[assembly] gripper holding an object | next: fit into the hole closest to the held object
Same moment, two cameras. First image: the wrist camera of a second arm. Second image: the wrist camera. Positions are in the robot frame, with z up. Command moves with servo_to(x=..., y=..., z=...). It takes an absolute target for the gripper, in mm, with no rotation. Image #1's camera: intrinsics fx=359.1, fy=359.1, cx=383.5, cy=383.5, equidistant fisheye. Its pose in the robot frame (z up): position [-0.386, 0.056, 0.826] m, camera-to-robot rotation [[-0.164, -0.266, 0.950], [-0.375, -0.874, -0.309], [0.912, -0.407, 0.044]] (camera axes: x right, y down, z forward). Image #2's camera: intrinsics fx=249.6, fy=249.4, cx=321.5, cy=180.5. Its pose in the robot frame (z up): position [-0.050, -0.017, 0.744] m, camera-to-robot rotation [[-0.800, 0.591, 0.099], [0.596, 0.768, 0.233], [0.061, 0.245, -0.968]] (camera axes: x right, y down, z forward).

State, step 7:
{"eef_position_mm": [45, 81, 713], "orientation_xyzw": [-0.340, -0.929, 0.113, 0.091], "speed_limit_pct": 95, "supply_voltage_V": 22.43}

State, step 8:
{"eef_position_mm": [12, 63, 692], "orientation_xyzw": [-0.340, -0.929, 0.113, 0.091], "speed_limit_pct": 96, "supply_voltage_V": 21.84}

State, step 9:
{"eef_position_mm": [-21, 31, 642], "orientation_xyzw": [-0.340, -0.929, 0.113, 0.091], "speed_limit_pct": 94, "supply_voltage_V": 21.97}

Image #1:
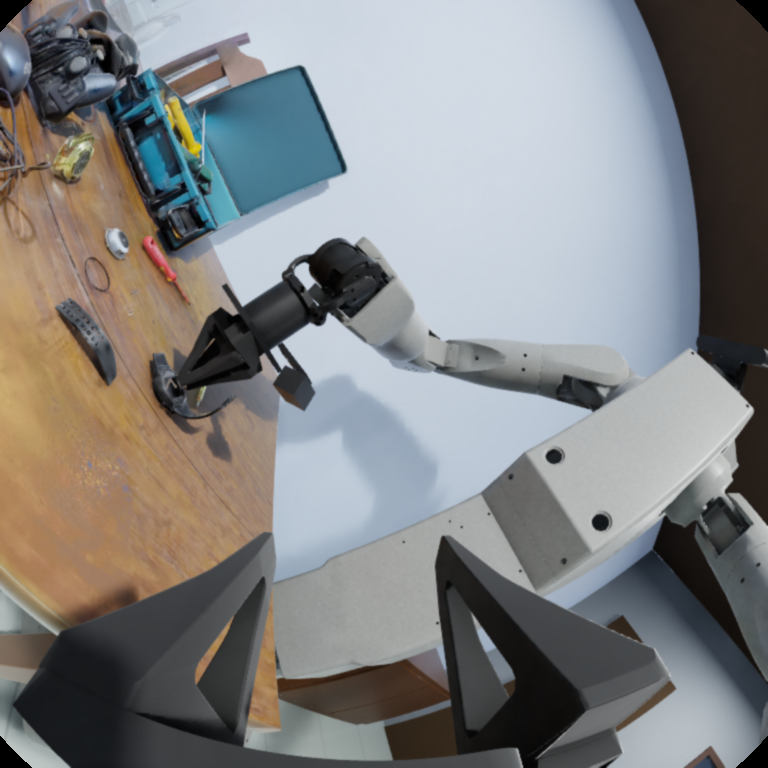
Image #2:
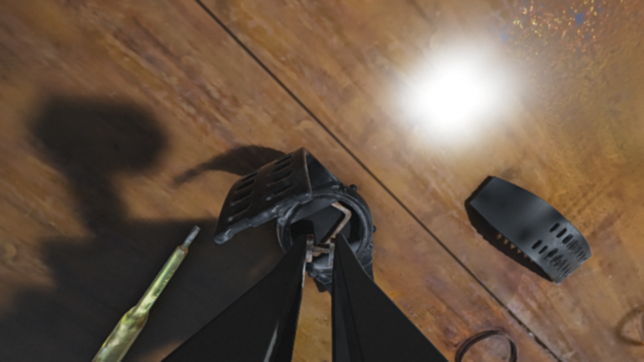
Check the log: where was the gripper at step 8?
[12, 63, 692]
